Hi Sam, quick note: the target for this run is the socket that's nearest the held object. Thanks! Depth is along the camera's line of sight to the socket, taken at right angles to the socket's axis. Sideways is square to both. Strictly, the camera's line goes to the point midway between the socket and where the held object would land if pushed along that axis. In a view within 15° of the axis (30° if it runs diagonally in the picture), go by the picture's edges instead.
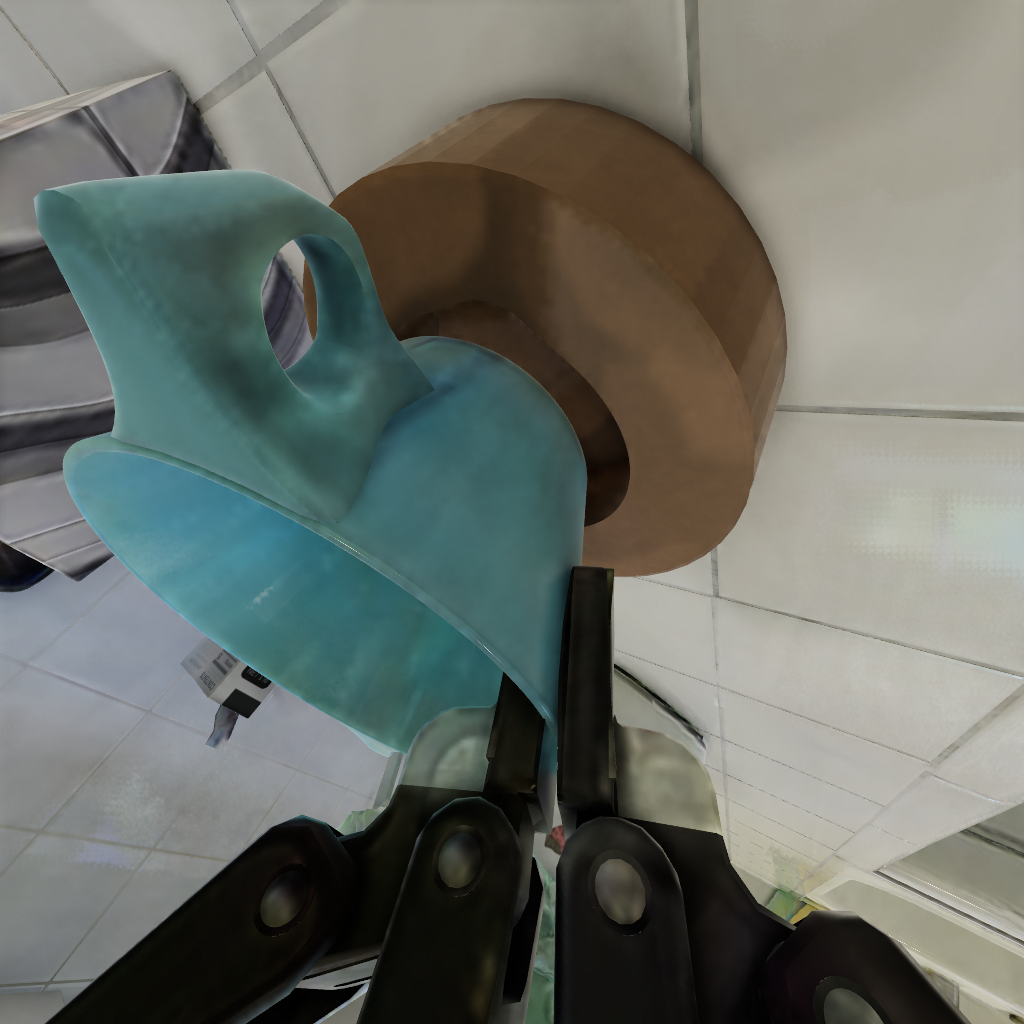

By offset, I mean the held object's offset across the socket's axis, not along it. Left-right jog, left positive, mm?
-4.2 mm
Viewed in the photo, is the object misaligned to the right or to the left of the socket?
Left
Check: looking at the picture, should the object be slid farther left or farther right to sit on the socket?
Farther right
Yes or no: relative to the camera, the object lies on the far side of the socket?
No
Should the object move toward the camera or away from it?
away
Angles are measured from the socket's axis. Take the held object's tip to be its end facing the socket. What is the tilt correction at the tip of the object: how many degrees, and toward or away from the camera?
11° toward the camera
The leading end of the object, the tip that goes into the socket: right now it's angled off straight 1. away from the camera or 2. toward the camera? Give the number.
1
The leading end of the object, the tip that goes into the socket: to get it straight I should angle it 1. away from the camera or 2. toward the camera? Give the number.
2
